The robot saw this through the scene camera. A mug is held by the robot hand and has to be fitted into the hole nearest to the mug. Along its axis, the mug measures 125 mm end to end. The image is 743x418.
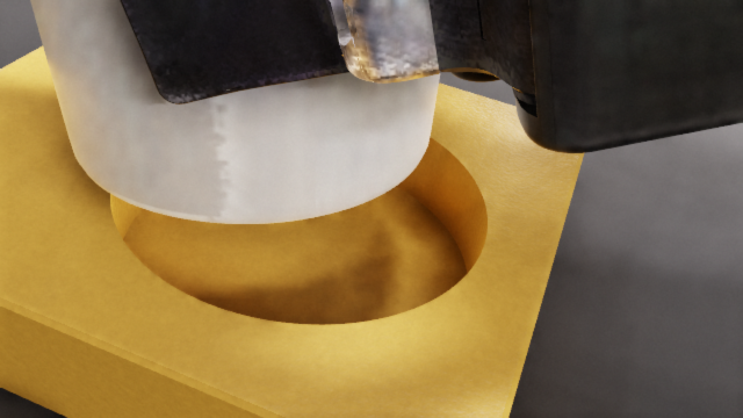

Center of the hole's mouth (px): [305, 189]
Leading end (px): [256, 134]
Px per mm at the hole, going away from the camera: 3.0
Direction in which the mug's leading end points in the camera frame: [-0.04, 0.83, 0.56]
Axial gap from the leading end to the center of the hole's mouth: 0.6 cm
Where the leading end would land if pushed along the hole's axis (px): [255, 158]
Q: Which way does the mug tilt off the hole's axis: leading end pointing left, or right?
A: Right
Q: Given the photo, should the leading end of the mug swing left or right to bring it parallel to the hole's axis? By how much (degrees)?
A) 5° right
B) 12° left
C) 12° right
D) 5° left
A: D
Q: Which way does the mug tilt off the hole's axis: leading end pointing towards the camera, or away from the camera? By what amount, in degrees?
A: Towards, 5°
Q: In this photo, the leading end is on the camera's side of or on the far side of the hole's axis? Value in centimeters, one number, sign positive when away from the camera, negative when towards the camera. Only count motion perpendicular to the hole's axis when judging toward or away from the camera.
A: 1.0
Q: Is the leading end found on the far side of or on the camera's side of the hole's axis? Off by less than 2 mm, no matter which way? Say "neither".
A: Far side
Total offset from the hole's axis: 1.4 cm
